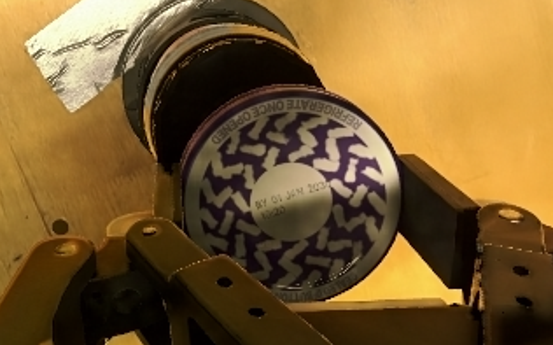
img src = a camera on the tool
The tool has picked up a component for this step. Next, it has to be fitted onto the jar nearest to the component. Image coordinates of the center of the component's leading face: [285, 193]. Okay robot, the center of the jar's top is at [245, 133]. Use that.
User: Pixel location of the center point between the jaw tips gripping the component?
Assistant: [279, 177]

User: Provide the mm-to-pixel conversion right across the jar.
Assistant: 3.1

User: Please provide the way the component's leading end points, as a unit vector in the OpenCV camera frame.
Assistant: [0.02, -0.17, 0.99]

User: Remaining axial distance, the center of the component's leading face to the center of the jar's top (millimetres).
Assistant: Unclear from nearly end-on: about 11 to 30 mm. A look from the side would help.

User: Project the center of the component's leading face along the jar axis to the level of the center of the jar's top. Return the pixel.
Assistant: [276, 180]

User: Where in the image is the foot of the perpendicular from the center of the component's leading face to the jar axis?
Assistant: [250, 142]

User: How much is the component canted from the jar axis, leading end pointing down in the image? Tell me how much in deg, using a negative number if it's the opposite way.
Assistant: -1

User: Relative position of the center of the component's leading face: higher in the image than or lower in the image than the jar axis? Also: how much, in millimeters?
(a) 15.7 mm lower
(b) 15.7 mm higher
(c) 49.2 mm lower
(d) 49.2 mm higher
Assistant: a

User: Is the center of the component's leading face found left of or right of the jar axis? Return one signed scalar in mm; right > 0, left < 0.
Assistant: +10.9

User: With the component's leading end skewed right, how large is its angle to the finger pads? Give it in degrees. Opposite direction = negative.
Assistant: +1
